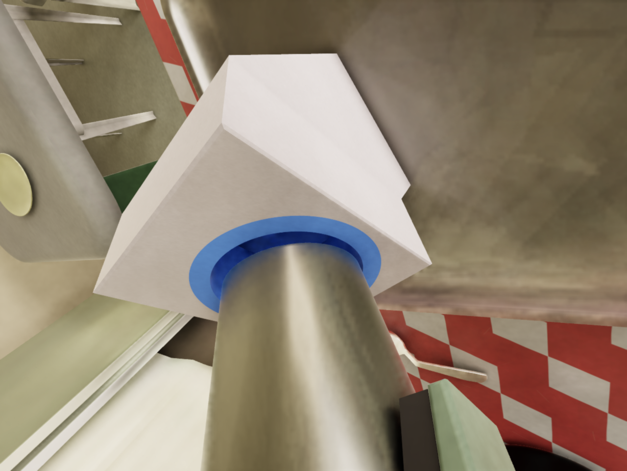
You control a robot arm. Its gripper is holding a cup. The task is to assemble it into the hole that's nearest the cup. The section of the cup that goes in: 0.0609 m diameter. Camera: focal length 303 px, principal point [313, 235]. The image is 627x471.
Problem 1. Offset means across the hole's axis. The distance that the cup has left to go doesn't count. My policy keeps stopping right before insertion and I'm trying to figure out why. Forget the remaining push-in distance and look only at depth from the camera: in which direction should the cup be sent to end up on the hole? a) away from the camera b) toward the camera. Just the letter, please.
a

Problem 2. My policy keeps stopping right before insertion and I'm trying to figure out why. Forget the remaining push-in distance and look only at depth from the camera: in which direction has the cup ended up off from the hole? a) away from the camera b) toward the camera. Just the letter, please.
b

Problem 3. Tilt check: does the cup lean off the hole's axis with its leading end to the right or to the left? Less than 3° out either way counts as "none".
none

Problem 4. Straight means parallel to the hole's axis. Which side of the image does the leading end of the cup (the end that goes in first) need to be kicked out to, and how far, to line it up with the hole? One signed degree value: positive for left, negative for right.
-2°

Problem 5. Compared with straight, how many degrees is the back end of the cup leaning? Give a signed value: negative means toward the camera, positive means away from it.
+2°

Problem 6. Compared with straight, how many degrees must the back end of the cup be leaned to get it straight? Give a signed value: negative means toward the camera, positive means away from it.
-2°

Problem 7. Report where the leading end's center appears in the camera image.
[293, 283]

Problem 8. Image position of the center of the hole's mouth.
[289, 281]

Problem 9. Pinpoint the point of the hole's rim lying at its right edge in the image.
[362, 272]

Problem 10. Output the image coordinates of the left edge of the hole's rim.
[212, 290]

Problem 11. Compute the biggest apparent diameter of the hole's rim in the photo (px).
153 px

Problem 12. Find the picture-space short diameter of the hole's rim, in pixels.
83 px

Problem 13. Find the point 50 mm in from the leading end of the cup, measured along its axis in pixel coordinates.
[316, 431]

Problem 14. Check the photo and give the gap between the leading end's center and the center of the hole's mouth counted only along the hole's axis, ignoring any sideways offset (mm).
4.2 mm

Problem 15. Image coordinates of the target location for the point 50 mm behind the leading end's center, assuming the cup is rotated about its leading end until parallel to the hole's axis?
[309, 431]

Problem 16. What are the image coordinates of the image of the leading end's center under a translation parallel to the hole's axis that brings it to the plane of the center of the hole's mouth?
[292, 274]

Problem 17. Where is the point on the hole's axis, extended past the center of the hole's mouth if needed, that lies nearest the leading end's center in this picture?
[290, 290]
